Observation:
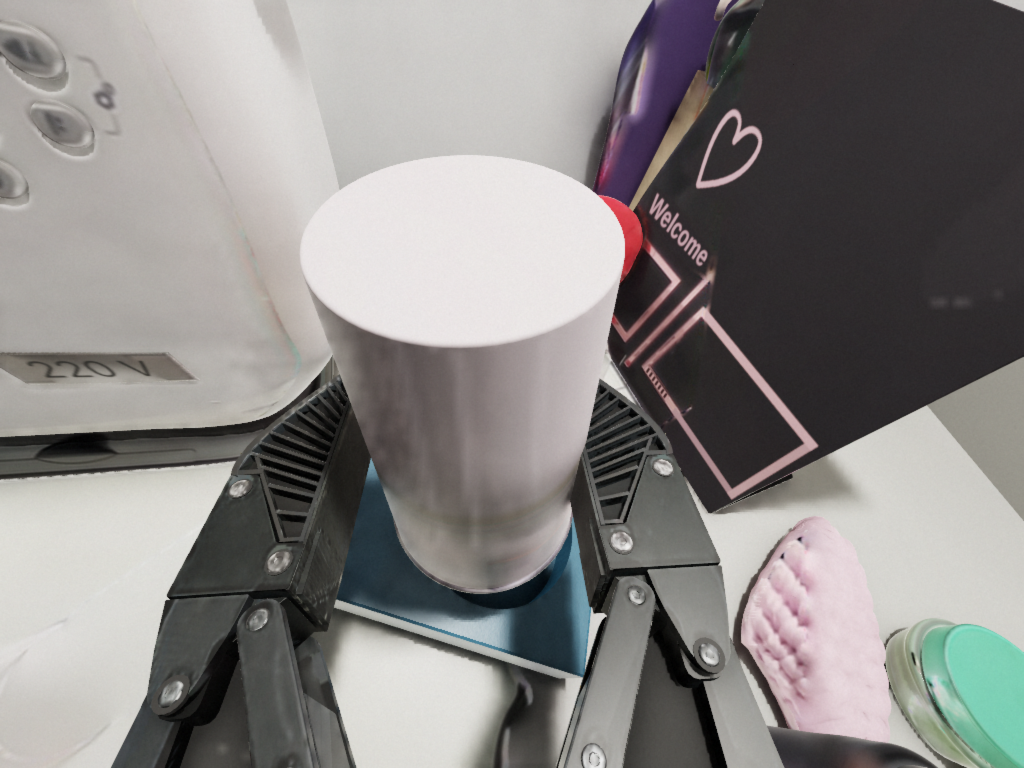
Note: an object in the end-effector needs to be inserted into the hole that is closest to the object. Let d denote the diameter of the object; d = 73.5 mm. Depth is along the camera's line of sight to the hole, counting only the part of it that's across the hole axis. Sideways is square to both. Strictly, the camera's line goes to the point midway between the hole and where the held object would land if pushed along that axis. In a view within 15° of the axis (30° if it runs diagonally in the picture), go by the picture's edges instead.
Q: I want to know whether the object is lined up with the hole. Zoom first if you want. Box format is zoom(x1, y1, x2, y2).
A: zoom(170, 120, 770, 720)
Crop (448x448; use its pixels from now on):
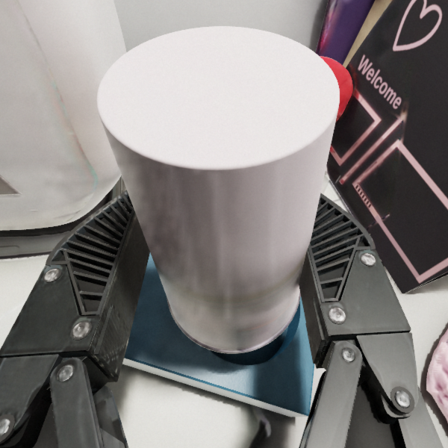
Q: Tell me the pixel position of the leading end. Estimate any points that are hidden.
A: [234, 279]
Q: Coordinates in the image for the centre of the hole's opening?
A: [245, 299]
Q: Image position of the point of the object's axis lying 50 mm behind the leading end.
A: [230, 233]
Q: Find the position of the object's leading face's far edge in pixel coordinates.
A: [264, 228]
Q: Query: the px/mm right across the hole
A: 1.5
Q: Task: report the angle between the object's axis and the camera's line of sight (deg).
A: 22 deg
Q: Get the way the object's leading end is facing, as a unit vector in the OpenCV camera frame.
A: [-0.02, 0.60, 0.80]
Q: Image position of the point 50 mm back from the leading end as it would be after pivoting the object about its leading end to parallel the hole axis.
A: [255, 235]
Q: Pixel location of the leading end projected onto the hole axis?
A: [259, 279]
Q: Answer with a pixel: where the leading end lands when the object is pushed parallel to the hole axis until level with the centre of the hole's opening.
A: [224, 299]
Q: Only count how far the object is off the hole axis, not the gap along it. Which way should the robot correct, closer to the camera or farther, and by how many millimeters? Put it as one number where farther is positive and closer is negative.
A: +8 mm
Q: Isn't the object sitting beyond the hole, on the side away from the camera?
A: No
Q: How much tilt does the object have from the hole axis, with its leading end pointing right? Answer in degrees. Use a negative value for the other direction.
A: +11
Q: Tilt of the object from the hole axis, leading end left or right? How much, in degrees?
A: Right, 11 deg
